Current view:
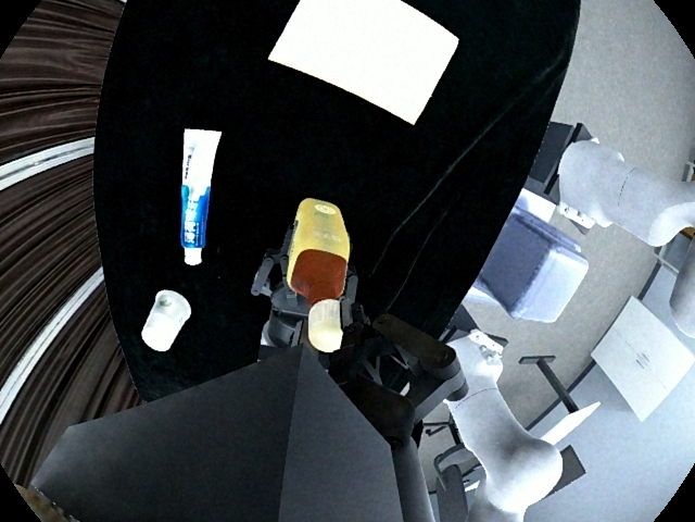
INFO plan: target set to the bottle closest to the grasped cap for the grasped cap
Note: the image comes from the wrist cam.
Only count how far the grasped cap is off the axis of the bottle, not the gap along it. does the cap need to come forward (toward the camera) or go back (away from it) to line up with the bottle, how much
back, 6.2 mm
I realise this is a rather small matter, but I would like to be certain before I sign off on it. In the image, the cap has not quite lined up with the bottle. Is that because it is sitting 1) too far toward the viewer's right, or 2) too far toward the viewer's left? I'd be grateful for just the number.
1
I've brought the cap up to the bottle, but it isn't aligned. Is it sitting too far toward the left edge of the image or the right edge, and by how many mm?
The right edge, 4.9 mm
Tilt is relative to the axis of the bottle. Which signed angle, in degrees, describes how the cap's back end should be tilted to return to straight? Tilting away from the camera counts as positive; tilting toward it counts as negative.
+6°
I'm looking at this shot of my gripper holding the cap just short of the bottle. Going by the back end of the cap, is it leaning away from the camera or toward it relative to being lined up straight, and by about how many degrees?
Toward the camera, 6°
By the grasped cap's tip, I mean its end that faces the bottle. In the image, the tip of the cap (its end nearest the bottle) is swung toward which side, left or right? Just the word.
right
